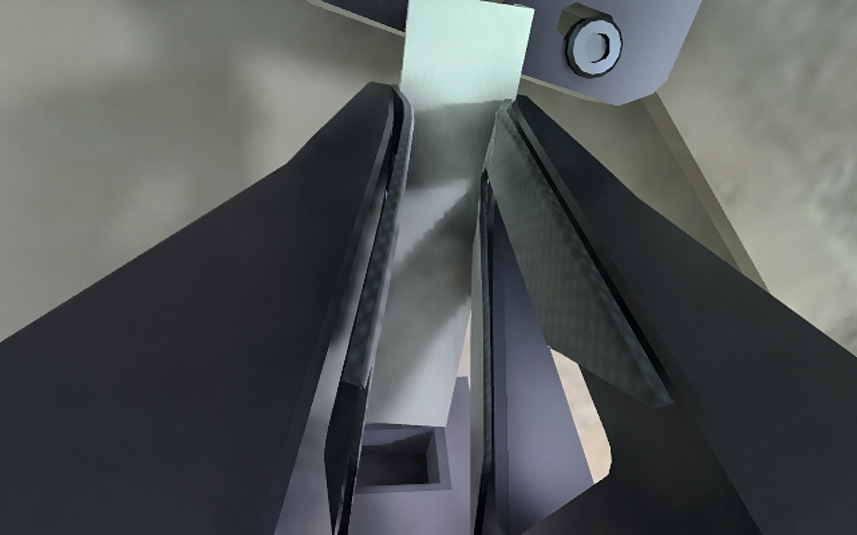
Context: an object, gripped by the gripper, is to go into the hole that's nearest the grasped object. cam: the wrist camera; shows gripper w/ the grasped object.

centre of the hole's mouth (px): (392,456)
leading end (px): (405,407)
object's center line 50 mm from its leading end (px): (442,173)
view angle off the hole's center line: 23°
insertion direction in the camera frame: [-0.15, 0.67, 0.73]
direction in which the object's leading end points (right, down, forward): [-0.14, 0.86, 0.48]
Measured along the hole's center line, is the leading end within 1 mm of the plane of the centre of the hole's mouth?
no
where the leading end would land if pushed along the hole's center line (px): (401,425)
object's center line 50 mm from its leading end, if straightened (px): (447,229)
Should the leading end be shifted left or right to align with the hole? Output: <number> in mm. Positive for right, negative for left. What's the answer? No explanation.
-0.2
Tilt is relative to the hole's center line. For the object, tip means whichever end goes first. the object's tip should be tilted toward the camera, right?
no
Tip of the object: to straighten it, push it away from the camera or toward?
Away
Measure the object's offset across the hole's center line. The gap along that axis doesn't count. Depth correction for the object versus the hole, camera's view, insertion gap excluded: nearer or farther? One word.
nearer
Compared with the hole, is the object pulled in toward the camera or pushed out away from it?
Pushed out
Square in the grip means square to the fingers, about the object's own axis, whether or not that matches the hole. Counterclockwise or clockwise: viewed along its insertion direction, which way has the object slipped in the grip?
It has slipped counterclockwise in the grip.
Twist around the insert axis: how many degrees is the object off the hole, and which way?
5°, clockwise
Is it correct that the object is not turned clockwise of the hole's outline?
No
